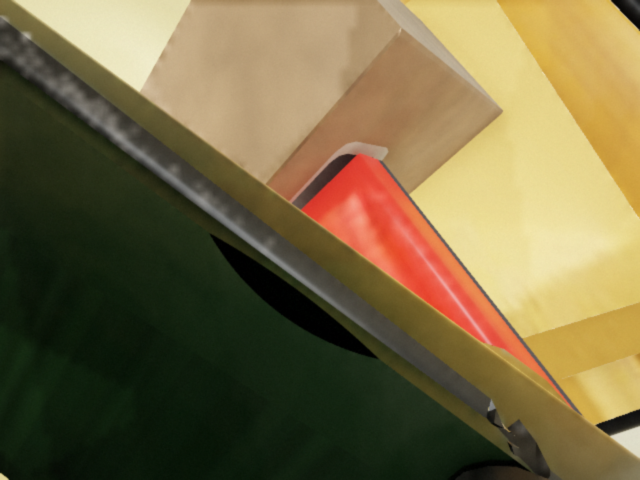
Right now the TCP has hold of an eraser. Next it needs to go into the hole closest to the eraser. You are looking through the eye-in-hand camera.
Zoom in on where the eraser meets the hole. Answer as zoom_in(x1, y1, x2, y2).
zoom_in(180, 40, 440, 300)
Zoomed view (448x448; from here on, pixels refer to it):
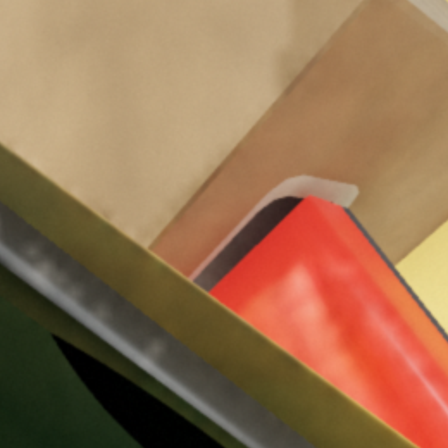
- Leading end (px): (227, 297)
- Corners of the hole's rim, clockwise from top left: (275, 193), (345, 204), (167, 377), (84, 395)
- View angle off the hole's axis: 70 degrees
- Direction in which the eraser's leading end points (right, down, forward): [-0.52, -0.79, 0.34]
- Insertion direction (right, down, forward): [-0.54, -0.80, 0.27]
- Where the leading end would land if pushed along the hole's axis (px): (224, 292)

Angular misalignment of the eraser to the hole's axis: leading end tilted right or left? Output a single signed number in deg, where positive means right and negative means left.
1

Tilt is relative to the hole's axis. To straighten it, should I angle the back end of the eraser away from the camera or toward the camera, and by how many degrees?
Away from the camera, 4 degrees

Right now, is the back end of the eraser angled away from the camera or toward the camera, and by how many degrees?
Toward the camera, 4 degrees

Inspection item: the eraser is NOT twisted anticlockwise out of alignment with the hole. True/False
True
